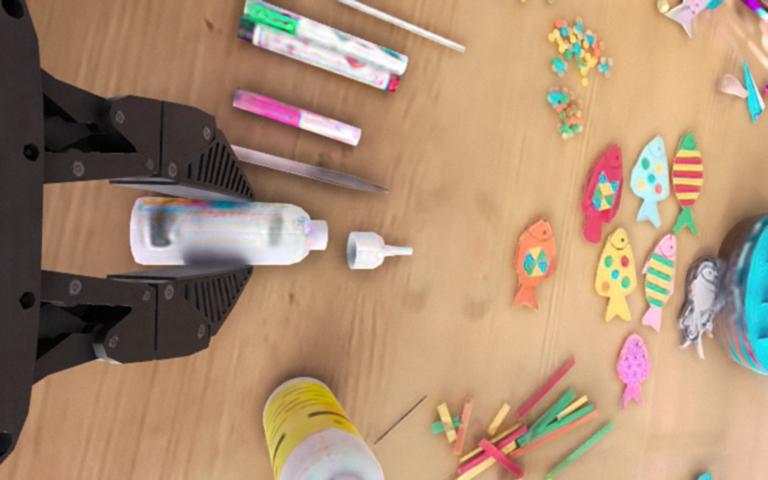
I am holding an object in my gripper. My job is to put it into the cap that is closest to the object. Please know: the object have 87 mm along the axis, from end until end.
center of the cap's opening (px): (351, 250)
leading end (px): (324, 235)
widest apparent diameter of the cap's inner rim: 31 px
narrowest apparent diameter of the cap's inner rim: 9 px
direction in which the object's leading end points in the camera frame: [0.93, 0.02, 0.37]
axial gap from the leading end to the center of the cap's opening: 14.8 mm
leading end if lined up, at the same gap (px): (324, 249)
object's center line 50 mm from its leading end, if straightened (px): (222, 232)
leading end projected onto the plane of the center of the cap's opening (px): (351, 235)
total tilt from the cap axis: 0°
